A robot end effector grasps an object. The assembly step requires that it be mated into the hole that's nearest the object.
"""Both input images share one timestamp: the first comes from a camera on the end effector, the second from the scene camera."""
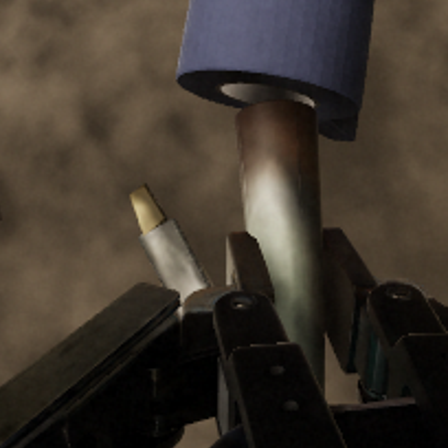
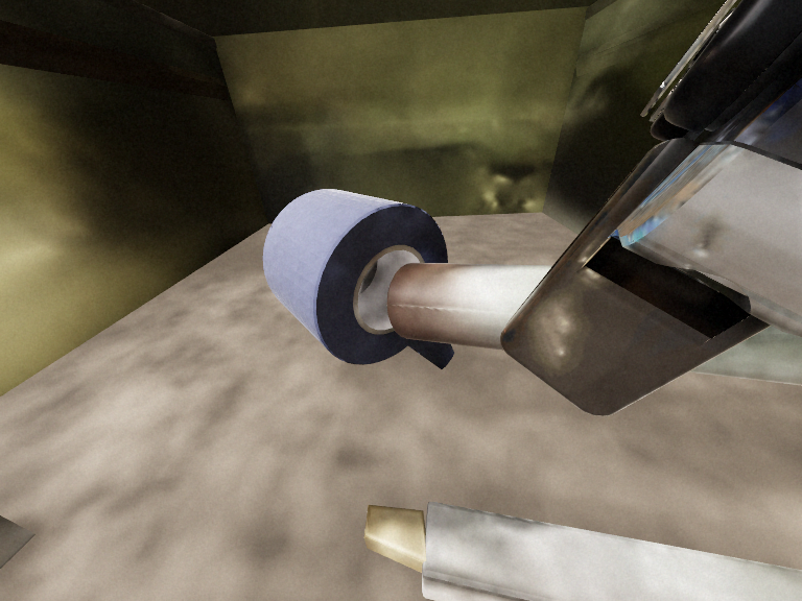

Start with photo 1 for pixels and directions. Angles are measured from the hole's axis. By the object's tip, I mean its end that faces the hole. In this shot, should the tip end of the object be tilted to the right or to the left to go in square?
It should be tilted to the right.
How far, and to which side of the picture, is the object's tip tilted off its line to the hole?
13° to the left
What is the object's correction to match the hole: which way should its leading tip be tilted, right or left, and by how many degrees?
Right, 13 degrees
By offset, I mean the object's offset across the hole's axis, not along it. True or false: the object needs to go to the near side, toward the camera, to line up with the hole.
True
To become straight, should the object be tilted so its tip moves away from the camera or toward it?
It should be tilted so its tip moves toward the camera.
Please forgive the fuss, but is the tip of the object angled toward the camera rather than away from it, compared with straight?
No
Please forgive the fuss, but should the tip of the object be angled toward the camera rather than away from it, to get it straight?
Yes
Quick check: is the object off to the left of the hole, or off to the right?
It's off to the right.
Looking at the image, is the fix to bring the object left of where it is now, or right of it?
The fix is to bring it left.
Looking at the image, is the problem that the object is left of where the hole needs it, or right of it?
It's right of it.
